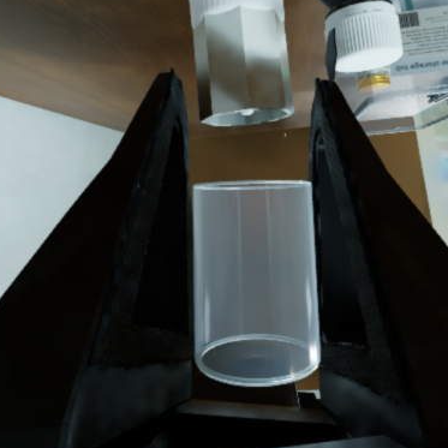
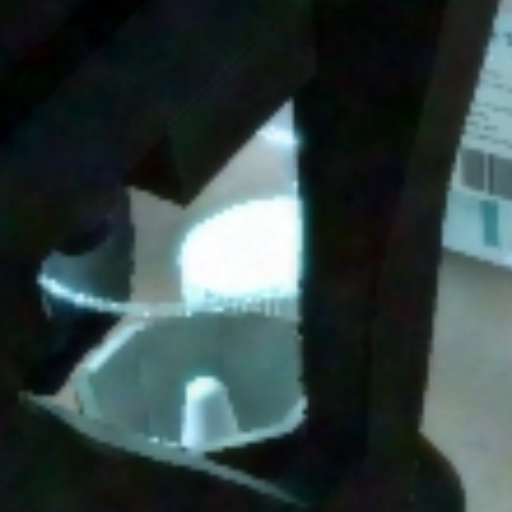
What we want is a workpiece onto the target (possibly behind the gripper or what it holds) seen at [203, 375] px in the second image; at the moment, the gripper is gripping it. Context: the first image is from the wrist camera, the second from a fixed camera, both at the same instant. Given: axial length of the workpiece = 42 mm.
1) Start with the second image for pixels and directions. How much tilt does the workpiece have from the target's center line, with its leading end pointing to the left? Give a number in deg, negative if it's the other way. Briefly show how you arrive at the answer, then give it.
Leading end at (185, 212)
10 mm back along its center line: (171, 114)
If it were straight, that would be at (171, 110)
The difference has a component of 0.8 px to the left
At about 11.84 px/mm, that's 0.8 / 11.84 = 0.1 mm
Its rear end leans asin(0.1 / 10) = 1° that way, so its leading end points to the right
=> -1
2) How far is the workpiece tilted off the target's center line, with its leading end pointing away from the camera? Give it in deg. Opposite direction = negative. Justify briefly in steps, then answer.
If it were straight, the workpiece would be seen about 63° from end-on
It's seen about 58° from end-on
Its rear end leans 63 - 58 = 5° nearer to the camera, so its leading end points further from the camera
=> 5
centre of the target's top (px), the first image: (247, 117)
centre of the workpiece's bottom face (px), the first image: (251, 183)
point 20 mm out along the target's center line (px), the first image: (254, 192)
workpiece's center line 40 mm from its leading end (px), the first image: (257, 351)
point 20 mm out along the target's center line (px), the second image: (178, 187)
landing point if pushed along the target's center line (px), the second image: (207, 377)
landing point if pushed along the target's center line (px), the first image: (245, 118)
